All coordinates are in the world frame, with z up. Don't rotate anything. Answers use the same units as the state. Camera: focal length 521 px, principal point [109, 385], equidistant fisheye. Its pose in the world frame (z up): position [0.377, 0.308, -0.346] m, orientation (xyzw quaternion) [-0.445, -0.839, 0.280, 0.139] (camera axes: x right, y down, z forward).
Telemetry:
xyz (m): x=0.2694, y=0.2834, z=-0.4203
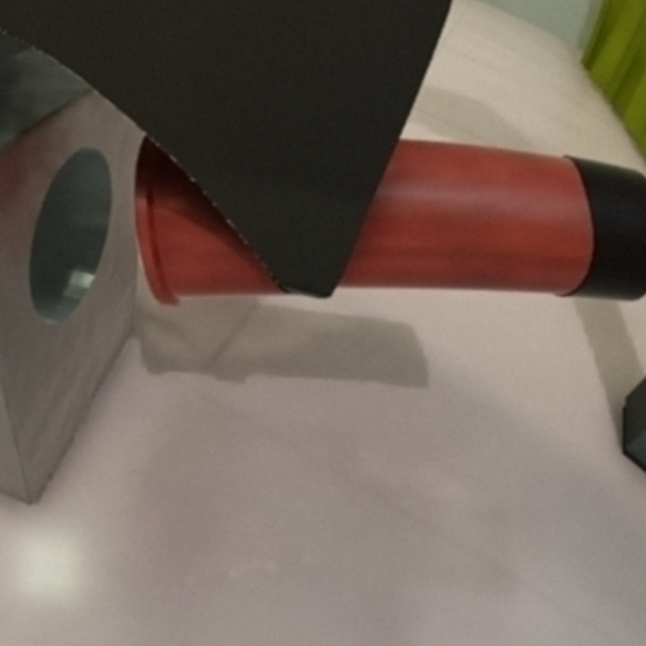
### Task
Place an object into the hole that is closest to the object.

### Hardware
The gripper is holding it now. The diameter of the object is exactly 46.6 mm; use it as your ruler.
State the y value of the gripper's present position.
0.2834
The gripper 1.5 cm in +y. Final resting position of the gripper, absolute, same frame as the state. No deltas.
x=0.2694, y=0.2984, z=-0.4203
